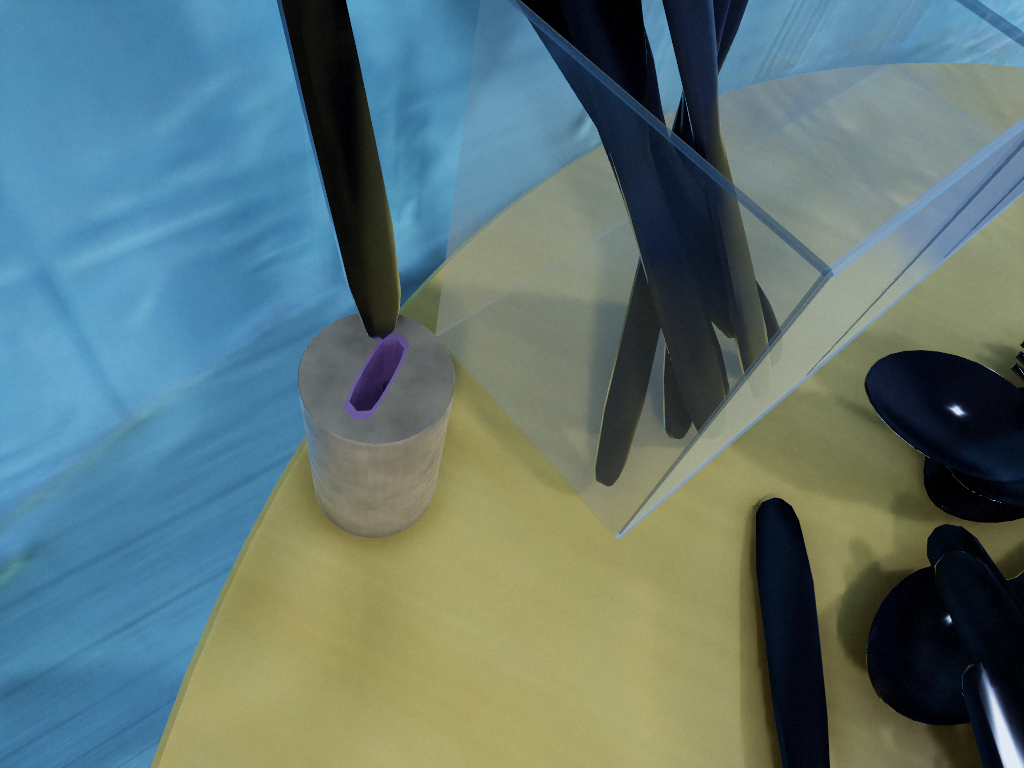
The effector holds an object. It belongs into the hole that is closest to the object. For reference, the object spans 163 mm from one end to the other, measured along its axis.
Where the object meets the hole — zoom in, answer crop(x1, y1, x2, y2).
crop(190, 50, 630, 490)
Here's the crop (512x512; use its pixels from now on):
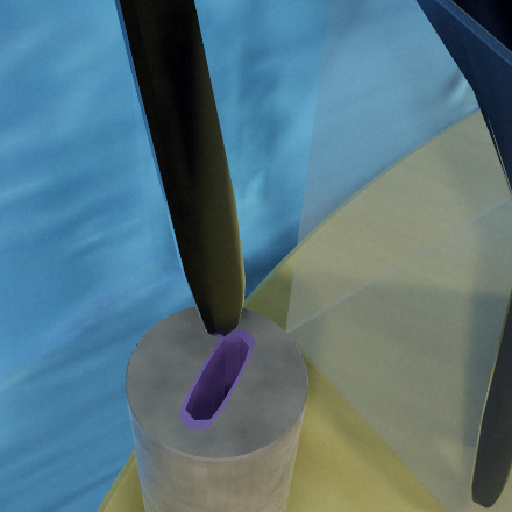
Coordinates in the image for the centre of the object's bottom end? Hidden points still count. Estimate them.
(228,323)
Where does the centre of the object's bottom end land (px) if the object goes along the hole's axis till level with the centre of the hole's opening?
(227,350)
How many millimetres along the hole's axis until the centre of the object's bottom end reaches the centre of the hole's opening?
7.7 mm
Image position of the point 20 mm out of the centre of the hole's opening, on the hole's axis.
(219,303)
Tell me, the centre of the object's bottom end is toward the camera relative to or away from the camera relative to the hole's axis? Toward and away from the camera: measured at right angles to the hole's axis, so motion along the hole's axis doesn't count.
Away
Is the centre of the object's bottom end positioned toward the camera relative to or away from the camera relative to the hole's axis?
Away
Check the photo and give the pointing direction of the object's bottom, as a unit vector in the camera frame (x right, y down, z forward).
[-0.01, 0.54, 0.84]
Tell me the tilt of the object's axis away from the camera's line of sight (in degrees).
37°
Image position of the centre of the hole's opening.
(218,377)
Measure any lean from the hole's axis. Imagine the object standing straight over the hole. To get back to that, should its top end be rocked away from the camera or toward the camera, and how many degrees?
Toward the camera, 3 degrees.
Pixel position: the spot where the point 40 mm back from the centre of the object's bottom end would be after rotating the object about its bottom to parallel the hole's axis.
(234,126)
